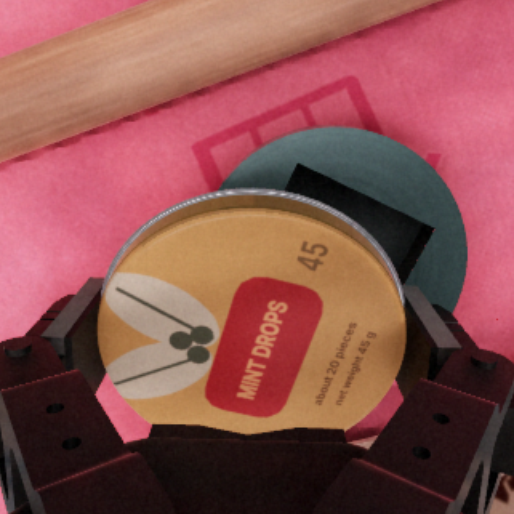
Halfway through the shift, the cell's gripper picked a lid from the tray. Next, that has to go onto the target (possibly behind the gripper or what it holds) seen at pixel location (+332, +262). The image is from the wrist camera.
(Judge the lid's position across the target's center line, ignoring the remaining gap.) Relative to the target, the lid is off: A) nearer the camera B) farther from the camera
B
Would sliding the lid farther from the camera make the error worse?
Yes
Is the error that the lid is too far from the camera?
Yes
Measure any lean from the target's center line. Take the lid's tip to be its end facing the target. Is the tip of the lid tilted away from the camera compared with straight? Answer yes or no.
no
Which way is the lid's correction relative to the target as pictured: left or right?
Right
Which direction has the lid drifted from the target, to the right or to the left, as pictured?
It has drifted to the left.
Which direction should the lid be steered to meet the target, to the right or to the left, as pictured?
It should be steered to the right.
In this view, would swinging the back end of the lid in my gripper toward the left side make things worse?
Yes
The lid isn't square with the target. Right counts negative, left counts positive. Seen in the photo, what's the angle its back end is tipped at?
2.0°
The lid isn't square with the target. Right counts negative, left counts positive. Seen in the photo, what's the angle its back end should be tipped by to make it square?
-2.0°
